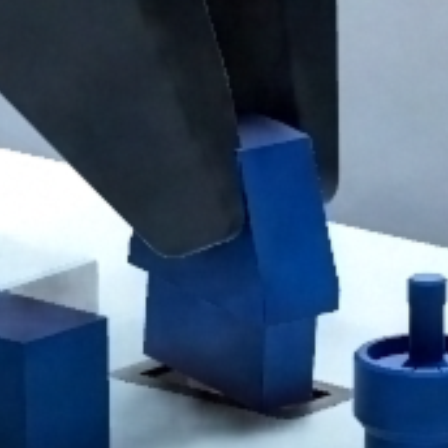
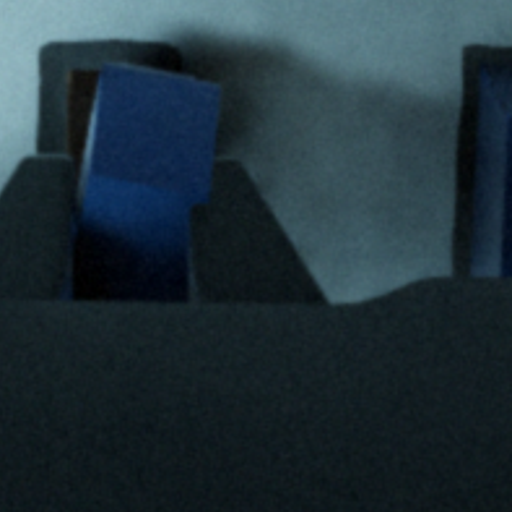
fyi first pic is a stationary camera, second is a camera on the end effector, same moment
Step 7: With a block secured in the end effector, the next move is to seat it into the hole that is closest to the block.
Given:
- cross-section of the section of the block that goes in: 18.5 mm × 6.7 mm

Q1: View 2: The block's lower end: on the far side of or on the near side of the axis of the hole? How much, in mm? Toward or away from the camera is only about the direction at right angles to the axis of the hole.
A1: Near side, 1.1 mm
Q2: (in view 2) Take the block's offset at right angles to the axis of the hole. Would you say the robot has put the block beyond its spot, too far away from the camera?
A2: No
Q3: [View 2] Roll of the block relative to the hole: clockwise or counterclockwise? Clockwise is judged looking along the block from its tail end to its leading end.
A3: Clockwise
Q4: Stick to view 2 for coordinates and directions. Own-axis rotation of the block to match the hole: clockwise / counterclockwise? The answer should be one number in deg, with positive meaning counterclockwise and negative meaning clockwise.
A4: 11
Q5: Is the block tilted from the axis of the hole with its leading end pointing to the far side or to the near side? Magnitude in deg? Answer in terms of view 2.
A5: Far side, 5°
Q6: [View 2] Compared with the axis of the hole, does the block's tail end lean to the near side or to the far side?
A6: Near side
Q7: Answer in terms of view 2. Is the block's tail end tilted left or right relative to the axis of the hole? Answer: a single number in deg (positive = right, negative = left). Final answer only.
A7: 1
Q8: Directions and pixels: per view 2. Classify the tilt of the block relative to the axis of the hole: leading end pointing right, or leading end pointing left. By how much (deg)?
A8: Left, 1°
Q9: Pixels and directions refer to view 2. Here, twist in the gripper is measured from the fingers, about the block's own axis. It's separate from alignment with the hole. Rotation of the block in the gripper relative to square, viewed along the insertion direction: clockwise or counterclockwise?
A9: Clockwise
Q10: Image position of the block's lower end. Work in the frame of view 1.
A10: (226, 377)
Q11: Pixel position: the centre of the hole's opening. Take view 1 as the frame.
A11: (235, 383)
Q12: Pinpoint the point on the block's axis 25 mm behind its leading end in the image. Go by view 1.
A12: (241, 138)
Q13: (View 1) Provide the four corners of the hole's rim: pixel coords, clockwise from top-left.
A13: (136, 373), (185, 357), (335, 393), (287, 410)
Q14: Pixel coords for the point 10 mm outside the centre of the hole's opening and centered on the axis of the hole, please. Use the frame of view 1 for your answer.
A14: (235, 286)
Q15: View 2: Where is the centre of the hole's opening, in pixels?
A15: (108, 178)
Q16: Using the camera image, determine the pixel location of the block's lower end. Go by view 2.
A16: (135, 173)
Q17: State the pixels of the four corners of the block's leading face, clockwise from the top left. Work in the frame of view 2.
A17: (118, 61), (195, 76), (153, 284), (77, 269)
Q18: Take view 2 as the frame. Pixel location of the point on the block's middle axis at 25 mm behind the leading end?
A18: (136, 246)
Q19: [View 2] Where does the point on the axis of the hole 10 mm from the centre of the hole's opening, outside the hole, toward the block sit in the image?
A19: (104, 216)
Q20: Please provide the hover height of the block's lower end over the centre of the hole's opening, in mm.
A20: 1.4 mm
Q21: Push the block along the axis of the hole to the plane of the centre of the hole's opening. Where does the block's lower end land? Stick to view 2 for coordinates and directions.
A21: (136, 168)
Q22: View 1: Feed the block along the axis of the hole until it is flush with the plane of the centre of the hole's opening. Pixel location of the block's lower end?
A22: (226, 390)
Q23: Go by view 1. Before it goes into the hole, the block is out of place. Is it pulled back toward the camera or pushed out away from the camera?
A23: Pulled back
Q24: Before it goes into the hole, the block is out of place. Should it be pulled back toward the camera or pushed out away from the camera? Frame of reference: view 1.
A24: Pushed out
